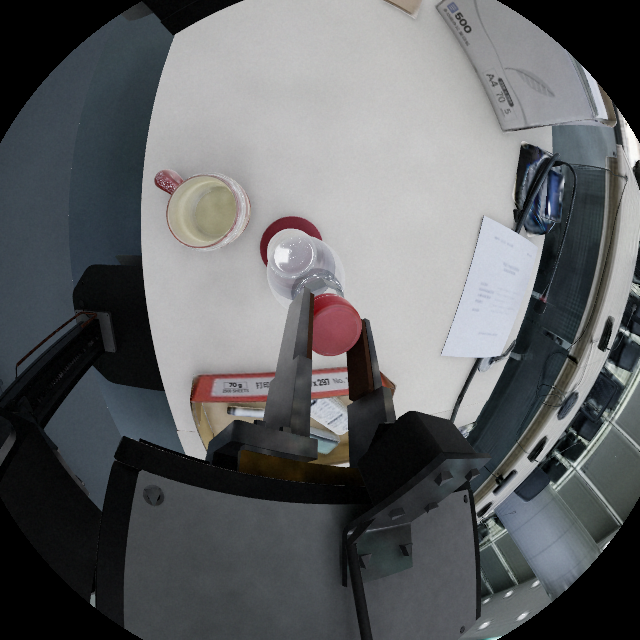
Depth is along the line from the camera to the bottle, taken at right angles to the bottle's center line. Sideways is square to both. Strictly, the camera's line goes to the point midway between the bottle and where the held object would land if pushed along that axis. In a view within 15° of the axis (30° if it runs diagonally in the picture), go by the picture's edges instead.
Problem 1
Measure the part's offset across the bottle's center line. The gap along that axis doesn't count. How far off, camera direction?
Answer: 6.0 mm too far from the camera.
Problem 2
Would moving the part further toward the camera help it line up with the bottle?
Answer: Yes
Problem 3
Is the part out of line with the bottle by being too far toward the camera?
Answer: No
